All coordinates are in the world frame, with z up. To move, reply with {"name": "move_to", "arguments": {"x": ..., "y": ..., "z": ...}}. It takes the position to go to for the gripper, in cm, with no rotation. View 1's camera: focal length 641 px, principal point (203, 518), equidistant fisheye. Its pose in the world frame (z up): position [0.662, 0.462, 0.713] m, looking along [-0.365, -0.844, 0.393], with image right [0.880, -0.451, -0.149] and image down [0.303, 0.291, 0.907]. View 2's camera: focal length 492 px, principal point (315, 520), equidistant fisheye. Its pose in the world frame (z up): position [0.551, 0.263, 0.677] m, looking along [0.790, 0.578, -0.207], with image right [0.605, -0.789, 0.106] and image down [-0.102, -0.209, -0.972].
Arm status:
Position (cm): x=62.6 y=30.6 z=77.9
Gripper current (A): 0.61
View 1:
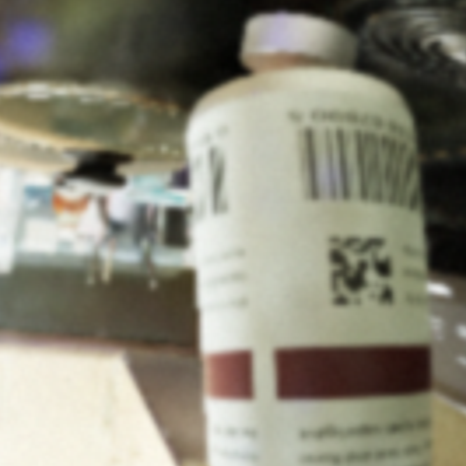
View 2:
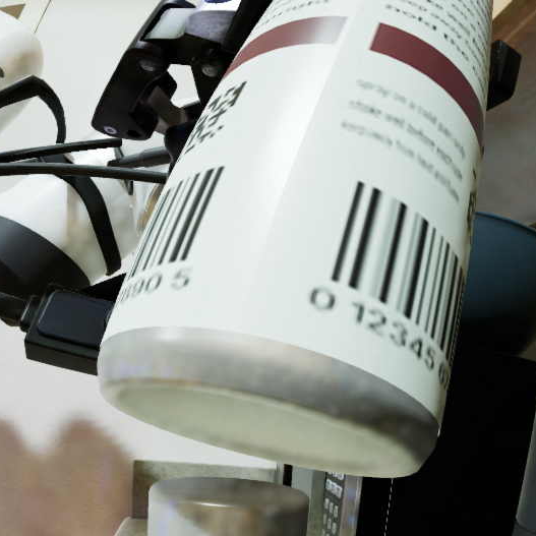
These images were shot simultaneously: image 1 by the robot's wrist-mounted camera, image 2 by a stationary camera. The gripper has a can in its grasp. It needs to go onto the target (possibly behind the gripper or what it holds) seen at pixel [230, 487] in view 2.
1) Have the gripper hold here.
{"name": "move_to", "arguments": {"x": 62.6, "y": 30.6, "z": 77.9}}
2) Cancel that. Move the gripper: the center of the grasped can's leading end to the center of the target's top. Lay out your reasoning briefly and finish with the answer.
Now at x=62.6 y=30.6 z=77.9
Move by x=0.0 y=0.5 z=-0.8
x: 62.6 + 0.0 = 62.6
y: 30.6 + 0.5 = 31.1
z: 77.9 - 0.8 = 77.1
Answer: {"name": "move_to", "arguments": {"x": 62.6, "y": 31.1, "z": 77.1}}
